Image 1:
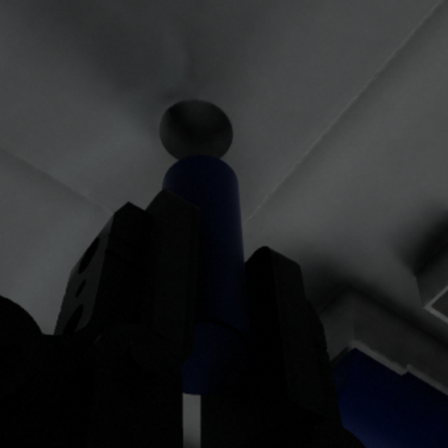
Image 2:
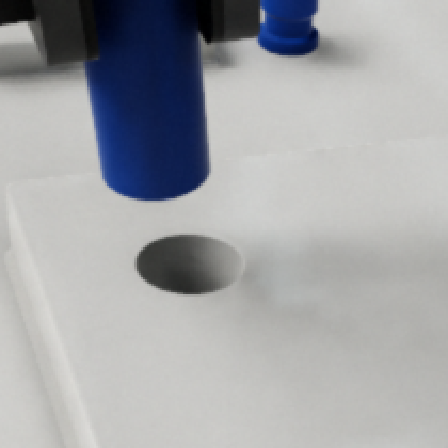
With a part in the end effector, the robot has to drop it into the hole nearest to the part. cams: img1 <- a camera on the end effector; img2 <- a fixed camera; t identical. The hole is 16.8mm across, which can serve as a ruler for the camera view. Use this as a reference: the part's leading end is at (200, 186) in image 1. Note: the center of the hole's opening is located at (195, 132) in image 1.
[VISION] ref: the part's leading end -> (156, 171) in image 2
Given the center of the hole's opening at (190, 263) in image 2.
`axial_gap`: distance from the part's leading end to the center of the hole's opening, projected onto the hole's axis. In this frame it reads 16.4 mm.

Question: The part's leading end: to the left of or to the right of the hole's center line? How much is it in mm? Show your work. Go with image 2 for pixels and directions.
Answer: Leading end at (156, 171), hole at (190, 263)
Gap along the axis ≈ 16.4 mm
Pushed straight in, it lands at (159, 261)
Its miss has a component of 31.0 px left
Scale that way ≈ 6.43 px/mm
Offset = 31.0 / 6.43 = 4.8 mm
Final answer: Left, 4.8 mm
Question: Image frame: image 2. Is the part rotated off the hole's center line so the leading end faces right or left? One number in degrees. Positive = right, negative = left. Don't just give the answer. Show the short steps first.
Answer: Leading end at (156, 171)
20 mm back along its center line: (142, 51)
If it were straight, that would be at (153, 46)
The difference has a component of 10.8 px left
At about 7.35 px/mm, that's 10.8 / 7.35 = 1.5 mm
Its tail end leans asin(1.5 / 20) = 4° that way, so its leading end points right
Final answer: 4
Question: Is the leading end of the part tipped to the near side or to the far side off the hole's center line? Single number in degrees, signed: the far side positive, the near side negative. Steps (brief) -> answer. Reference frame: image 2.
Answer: Leading end at (156, 171)
20 mm back along its center line: (142, 51)
If it were straight, that would be at (153, 46)
The difference has a component of 5.2 px to the near side
At about 3.13 px/mm, that's 5.2 / 3.13 = 1.7 mm
Its tail end leans asin(1.7 / 20) = 5° that way, so its leading end points to the far side
Final answer: 5
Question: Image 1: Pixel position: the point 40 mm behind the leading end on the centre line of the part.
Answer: (199, 318)
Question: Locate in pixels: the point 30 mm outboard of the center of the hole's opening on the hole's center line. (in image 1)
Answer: (177, 207)
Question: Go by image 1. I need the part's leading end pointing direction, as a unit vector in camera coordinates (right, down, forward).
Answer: [-0.03, -0.45, 0.89]
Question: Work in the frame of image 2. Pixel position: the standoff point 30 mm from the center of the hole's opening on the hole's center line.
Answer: (188, 90)
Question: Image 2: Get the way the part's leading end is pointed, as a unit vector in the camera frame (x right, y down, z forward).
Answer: [-0.07, 0.70, 0.71]
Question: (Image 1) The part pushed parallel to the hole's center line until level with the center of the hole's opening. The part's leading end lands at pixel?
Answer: (208, 147)
